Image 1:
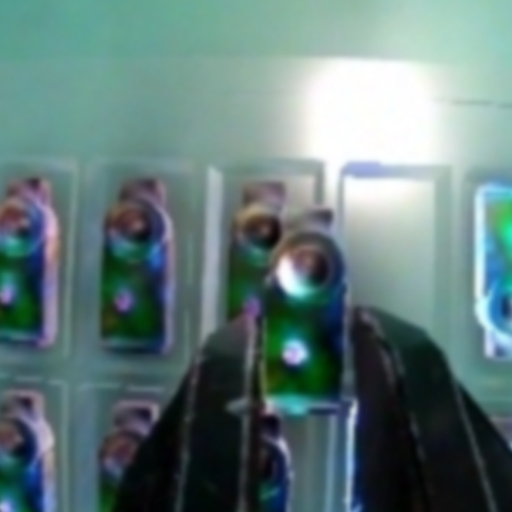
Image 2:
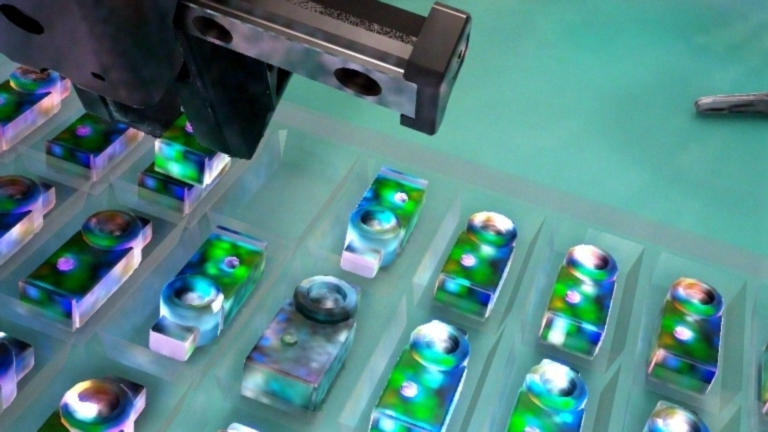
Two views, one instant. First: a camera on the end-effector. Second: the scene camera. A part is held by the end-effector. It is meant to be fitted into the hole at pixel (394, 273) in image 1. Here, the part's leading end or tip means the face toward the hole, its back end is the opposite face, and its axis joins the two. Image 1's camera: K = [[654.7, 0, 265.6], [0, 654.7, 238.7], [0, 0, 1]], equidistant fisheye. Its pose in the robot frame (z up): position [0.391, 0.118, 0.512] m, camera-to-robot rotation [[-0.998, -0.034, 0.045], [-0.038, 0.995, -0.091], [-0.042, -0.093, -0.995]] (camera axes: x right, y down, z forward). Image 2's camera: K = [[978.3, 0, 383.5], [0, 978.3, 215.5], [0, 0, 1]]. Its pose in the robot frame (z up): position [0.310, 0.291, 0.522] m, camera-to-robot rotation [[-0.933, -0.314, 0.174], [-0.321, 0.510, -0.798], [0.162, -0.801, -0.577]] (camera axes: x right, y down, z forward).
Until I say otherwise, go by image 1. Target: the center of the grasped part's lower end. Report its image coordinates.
(303, 305)
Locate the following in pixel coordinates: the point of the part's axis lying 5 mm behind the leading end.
(305, 309)
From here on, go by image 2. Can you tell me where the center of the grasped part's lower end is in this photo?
(214, 138)
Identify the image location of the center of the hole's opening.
(288, 179)
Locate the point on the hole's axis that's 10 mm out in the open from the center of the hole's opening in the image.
(292, 143)
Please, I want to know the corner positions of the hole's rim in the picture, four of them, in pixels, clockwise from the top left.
(281, 127), (361, 153), (296, 241), (205, 209)
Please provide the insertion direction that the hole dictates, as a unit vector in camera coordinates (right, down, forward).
[-0.16, 0.80, 0.58]
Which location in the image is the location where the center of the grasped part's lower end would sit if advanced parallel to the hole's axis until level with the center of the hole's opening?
(211, 171)
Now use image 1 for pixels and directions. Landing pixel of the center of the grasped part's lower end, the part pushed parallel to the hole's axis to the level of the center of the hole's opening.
(303, 305)
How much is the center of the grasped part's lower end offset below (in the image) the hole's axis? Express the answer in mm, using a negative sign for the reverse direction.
6
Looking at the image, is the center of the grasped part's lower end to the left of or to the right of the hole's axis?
Left
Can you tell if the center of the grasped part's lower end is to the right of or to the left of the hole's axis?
Left
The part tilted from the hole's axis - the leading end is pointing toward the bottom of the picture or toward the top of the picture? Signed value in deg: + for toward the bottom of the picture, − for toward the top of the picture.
-6
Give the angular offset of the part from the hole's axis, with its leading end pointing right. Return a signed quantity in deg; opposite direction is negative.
-3
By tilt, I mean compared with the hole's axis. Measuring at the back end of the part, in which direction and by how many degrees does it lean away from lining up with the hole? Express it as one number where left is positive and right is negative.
-3°
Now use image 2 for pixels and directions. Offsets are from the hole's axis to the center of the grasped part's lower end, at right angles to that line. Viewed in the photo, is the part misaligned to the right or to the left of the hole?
Left
